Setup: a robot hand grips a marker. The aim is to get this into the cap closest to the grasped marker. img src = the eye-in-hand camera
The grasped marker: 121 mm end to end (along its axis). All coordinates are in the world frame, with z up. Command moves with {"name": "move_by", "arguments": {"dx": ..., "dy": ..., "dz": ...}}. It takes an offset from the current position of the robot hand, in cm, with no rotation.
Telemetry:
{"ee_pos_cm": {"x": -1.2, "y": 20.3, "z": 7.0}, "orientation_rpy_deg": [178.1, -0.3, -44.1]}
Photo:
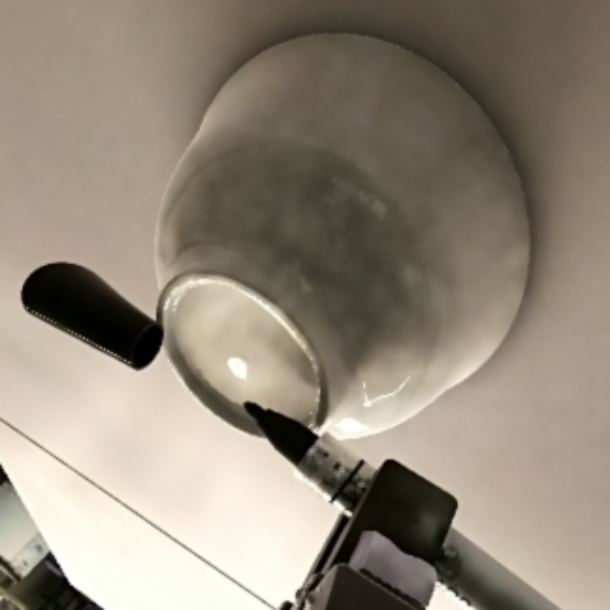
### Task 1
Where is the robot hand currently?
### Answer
{"x": -1.2, "y": 20.3, "z": 7.0}
